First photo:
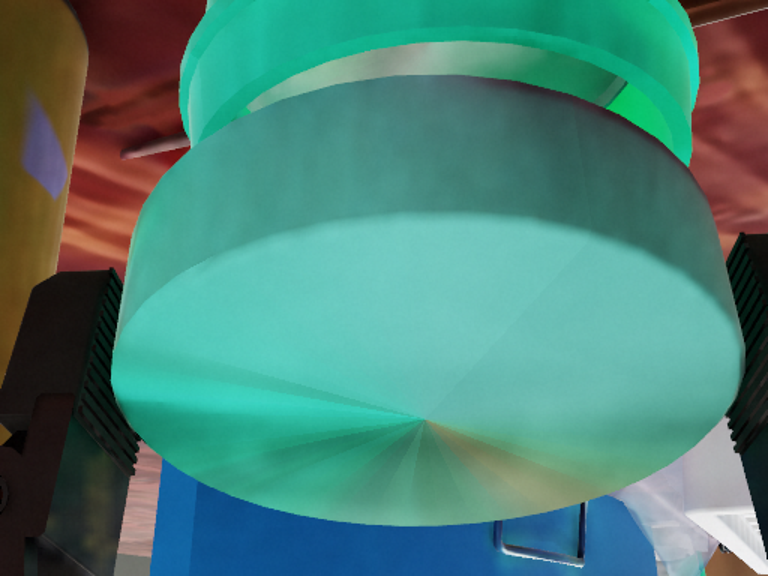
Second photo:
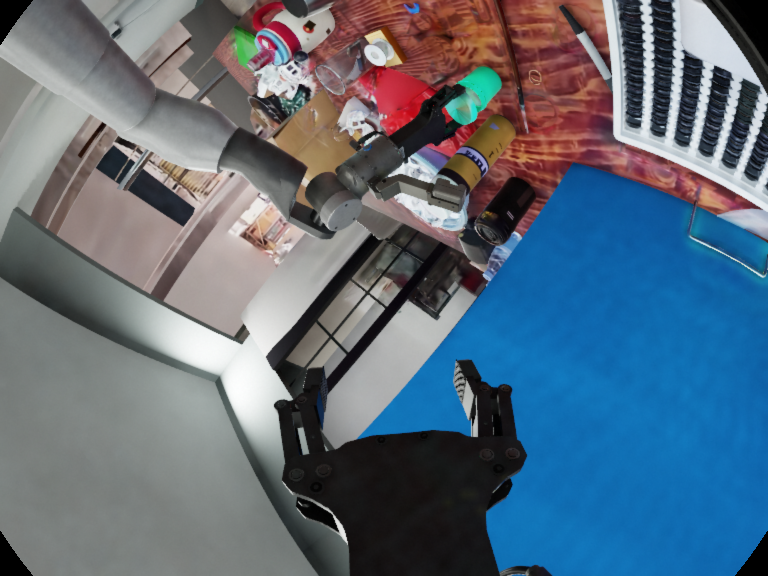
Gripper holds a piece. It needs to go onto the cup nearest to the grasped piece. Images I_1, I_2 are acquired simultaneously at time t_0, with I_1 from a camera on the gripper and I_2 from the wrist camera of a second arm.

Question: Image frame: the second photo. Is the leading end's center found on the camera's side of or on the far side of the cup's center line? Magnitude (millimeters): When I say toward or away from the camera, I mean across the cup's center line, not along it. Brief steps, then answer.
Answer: The second photo: leading end at (462, 104), cup at (467, 99)
The first photo: leading end at (420, 300), cup at (438, 191)
Let g be the gap along the axis, d the offset away from the second photo's camera, and s the offset to the right in the second photo
s ≈ 1.6 mm
In the second photo it looks 12.3 mm out along the axis: 0.77 g + 0.64 d = 12.3
In the first photo it looks 12.5 mm out along the axis: 0.87 g - 0.25 d + 0.43 s = 12.5
Solving: g = 14.2 mm, d = 2.1 mm
Answer: 2.1 mm to the far side
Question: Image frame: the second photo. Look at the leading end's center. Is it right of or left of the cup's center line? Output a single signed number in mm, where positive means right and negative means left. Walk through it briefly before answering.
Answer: Leading end at (462, 104), cup at (467, 99)
Gap along the axis ≈ 14.2 mm
Pushed straight on, it lands at (467, 100)
Its miss has a component of 1.0 px right
Scale that way ≈ 0.6 px/mm
Offset = 1.0 / 0.6 = 1.7 mm
Answer: +1.7
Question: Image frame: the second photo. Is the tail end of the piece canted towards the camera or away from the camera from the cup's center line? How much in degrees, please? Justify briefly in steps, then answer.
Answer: If it were straight, the piece would be seen about 51° from end-on
It's seen about 58° from end-on
Its tail end leans 58 - 51 = 7° away from the camera, so its leading end points towards the camera
Answer: 7 degrees away
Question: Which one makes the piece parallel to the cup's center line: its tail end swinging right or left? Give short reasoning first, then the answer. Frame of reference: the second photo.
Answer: Leading end at (462, 104)
10 mm back along its center line: (458, 107)
If it were straight, that would be at (459, 107)
The difference has a component of 1.2 px left
At about 0.61 px/mm, that's 1.2 / 0.61 = 2.0 mm
Its tail end leans asin(2.0 / 10) = 12° that way, so its leading end points right
Answer: Right
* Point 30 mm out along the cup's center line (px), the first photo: (449, 432)
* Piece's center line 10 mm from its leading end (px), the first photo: (423, 374)
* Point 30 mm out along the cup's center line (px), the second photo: (457, 108)
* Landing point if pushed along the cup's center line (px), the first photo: (417, 194)
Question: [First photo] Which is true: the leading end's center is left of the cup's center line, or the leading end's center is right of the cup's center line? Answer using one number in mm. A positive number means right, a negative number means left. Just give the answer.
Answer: -2.6
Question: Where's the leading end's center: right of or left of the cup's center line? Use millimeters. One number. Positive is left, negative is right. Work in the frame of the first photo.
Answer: +2.6
